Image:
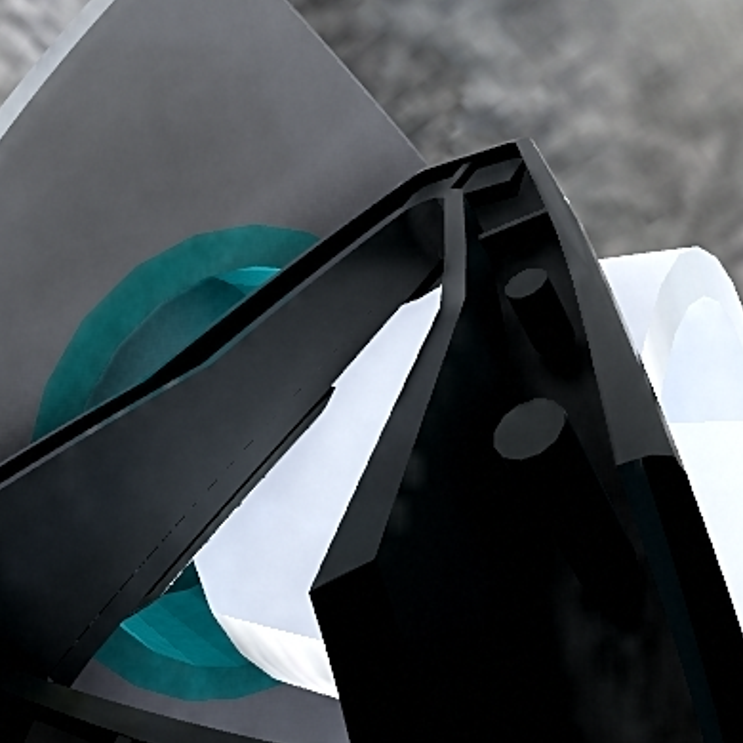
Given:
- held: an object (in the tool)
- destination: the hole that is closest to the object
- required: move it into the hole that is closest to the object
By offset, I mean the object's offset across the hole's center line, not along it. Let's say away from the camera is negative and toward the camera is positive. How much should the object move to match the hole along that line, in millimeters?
+8.3 mm
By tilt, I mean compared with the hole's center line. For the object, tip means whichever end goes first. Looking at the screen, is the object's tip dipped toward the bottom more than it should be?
Yes
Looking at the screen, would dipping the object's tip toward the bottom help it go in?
No
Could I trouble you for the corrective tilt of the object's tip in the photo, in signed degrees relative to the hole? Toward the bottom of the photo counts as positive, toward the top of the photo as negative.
-12°
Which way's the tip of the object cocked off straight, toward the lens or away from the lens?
Toward
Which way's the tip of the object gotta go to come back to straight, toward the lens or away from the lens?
Away
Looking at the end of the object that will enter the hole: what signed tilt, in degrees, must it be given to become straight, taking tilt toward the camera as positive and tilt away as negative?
-2°
